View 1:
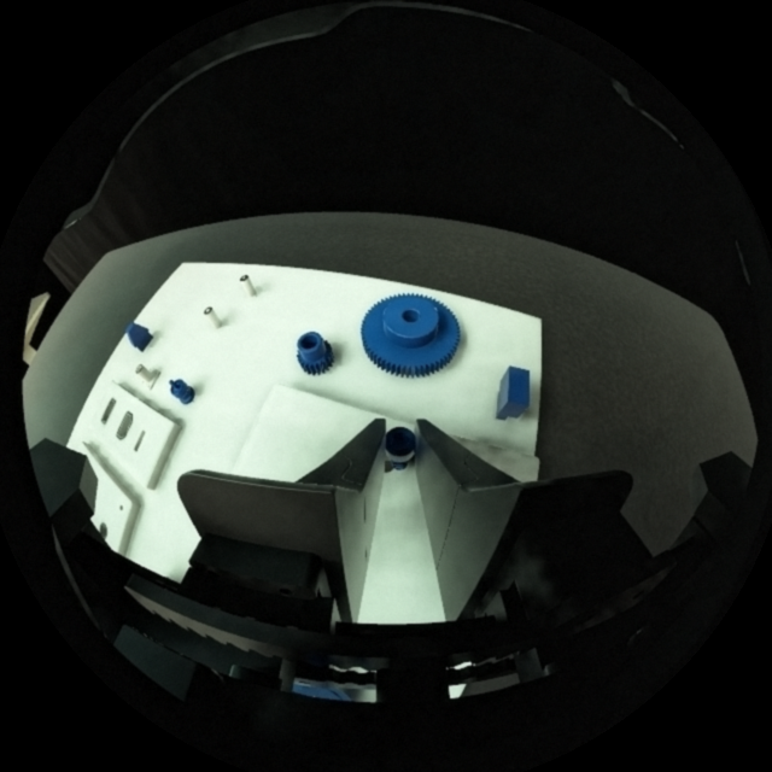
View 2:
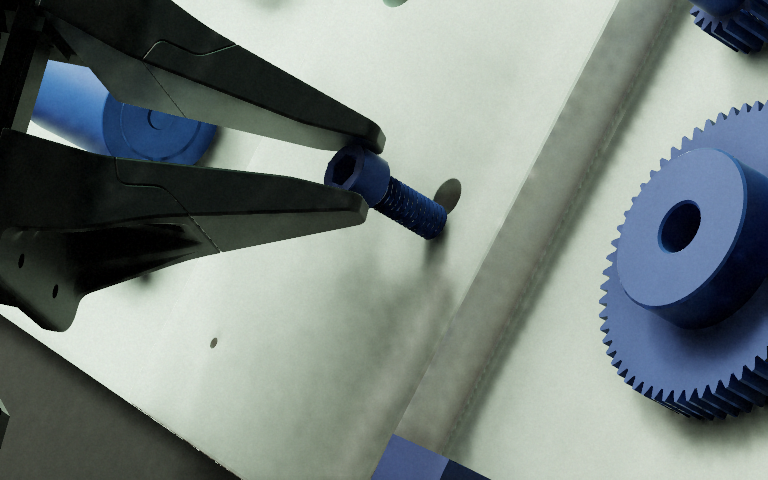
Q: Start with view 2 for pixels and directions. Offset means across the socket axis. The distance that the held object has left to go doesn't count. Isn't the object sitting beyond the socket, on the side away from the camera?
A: No
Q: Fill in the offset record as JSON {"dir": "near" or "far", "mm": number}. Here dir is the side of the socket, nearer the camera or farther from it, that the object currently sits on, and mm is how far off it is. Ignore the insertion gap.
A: {"dir": "near", "mm": 2.4}
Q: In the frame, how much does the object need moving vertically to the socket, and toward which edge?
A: 6.0 mm, toward the top edge
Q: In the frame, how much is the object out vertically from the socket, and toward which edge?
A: 6.0 mm, toward the bottom edge
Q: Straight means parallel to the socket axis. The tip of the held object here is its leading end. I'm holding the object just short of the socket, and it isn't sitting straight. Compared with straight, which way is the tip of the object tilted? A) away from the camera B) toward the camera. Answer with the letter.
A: A
